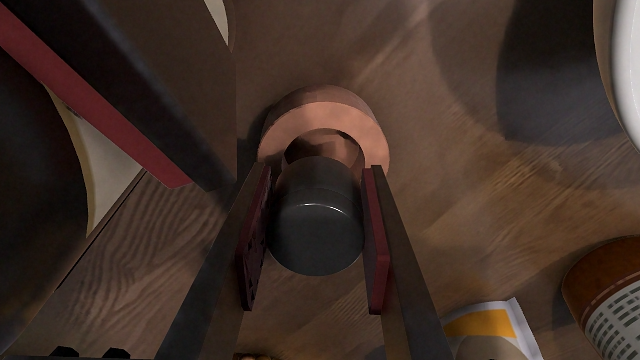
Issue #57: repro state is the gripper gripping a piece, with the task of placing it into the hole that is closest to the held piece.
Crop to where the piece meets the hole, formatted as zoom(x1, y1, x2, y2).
zoom(230, 70, 410, 250)
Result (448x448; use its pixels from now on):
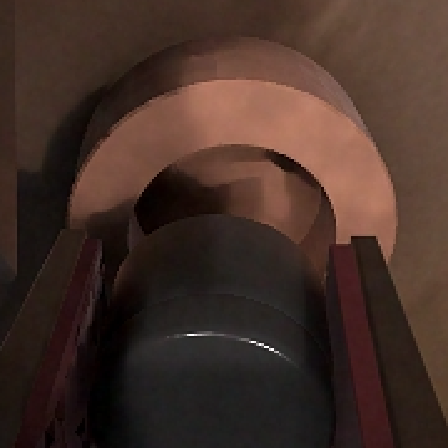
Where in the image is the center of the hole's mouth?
(232,241)
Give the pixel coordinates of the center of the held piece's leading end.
(218,308)
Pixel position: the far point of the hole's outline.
(240,325)
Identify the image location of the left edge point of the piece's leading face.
(113,314)
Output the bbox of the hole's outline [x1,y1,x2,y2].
[129, 144, 336, 325]
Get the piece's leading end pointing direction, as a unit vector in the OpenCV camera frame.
[0.03, -0.52, 0.86]
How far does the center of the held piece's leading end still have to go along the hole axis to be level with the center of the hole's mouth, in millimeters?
15.8 mm
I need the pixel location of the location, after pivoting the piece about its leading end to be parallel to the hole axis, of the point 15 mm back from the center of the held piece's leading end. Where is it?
(223,373)
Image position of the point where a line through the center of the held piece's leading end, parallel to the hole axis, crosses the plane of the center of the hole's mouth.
(213,253)
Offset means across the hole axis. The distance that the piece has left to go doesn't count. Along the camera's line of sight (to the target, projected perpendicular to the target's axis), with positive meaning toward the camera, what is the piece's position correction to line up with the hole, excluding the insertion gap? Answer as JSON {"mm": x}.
{"mm": 2.0}
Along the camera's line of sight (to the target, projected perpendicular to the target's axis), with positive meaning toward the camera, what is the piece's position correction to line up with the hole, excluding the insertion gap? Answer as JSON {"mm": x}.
{"mm": 2.0}
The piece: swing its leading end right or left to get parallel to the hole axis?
left
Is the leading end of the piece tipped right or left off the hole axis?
right
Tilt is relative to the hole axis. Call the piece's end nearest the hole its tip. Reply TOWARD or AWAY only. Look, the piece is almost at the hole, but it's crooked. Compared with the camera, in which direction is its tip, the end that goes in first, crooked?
AWAY
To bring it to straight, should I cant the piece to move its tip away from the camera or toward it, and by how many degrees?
Tip toward the camera, 2°
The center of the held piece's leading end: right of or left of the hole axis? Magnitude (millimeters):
3.3 mm left
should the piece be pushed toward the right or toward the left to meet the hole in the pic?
toward the right
